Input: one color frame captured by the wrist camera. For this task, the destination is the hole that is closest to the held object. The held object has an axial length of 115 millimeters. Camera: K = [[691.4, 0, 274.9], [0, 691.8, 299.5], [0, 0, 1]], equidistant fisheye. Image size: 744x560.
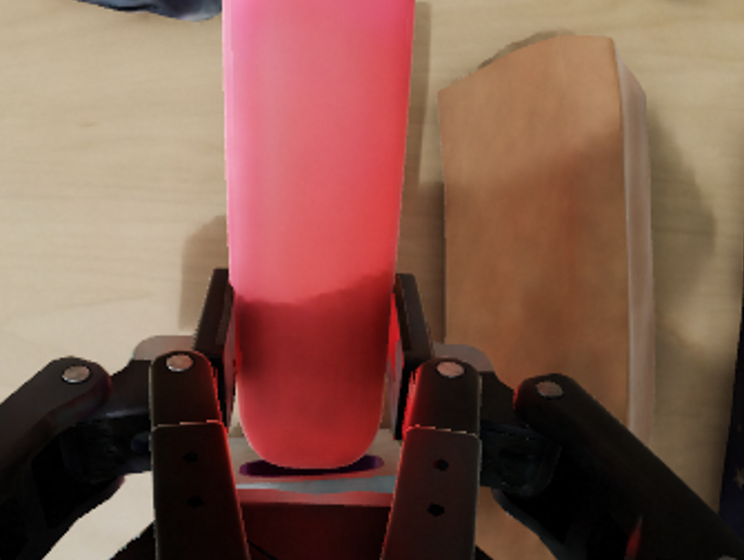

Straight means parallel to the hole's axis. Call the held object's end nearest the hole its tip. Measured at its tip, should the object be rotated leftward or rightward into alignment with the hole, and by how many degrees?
Rightward, 4°

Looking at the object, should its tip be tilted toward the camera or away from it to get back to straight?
toward
